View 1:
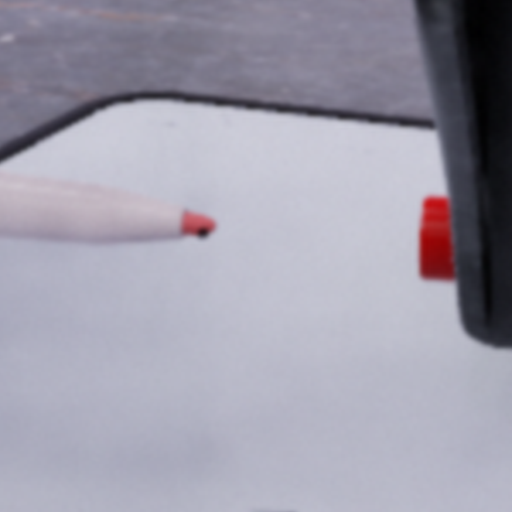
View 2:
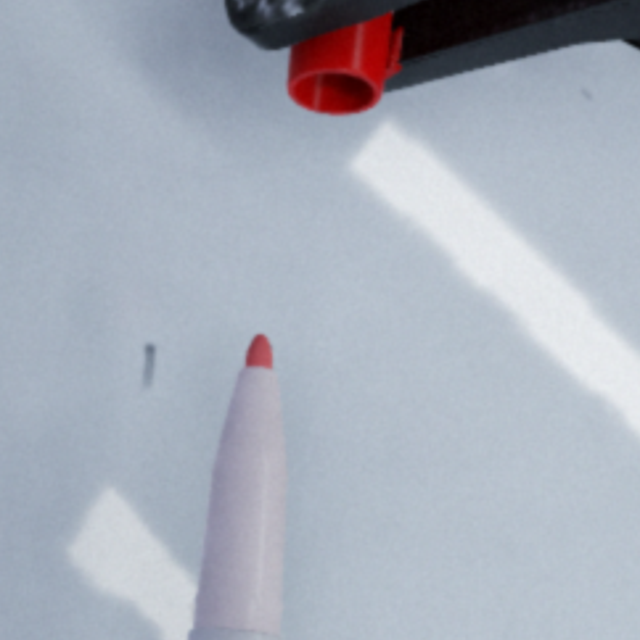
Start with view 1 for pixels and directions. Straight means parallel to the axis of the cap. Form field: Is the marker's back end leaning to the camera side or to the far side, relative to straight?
The back end leans 2° to the camera side.

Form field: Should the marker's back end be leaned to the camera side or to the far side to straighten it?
The back end should be leaned 2° to the far side.

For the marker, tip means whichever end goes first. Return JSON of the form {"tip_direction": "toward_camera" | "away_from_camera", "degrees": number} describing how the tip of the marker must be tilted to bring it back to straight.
{"tip_direction": "toward_camera", "degrees": 2}

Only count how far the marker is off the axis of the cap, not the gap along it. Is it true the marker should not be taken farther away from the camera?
Yes

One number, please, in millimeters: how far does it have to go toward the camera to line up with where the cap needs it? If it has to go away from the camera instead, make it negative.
+5.0 mm

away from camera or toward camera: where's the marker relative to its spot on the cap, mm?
away from camera, 5.0 mm

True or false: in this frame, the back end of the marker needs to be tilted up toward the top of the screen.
False

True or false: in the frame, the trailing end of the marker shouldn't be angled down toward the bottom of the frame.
False

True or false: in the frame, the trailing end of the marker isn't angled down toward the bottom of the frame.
True
